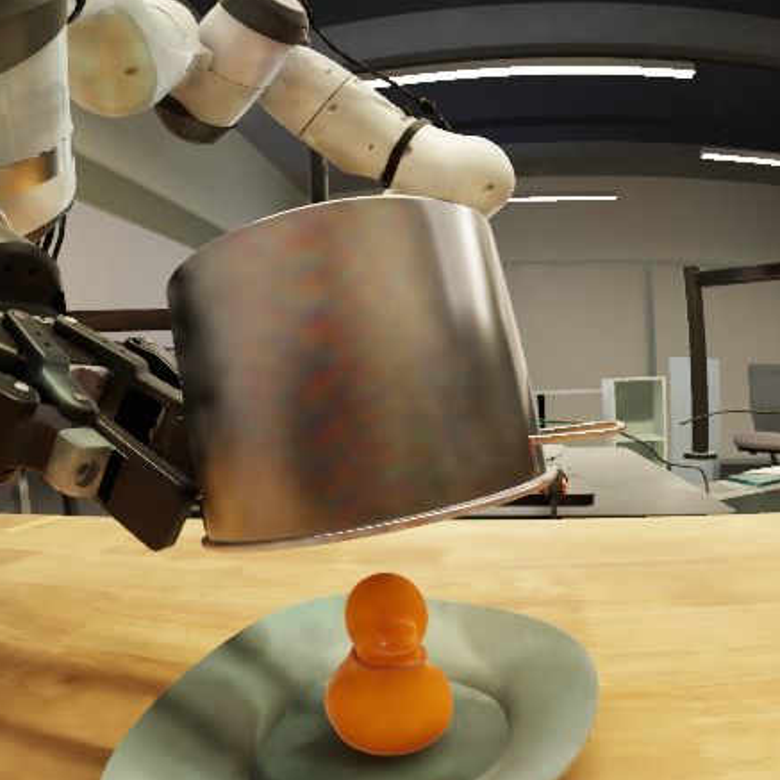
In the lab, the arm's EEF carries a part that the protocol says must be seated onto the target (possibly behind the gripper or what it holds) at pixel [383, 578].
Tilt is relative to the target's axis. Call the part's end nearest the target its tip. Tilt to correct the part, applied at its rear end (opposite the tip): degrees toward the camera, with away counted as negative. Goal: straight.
4°
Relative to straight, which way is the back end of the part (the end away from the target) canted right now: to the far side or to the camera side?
Far side
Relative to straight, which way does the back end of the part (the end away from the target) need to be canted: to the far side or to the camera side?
Camera side
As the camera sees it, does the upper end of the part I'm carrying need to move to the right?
Yes
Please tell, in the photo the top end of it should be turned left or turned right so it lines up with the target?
right
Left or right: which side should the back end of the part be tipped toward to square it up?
Right
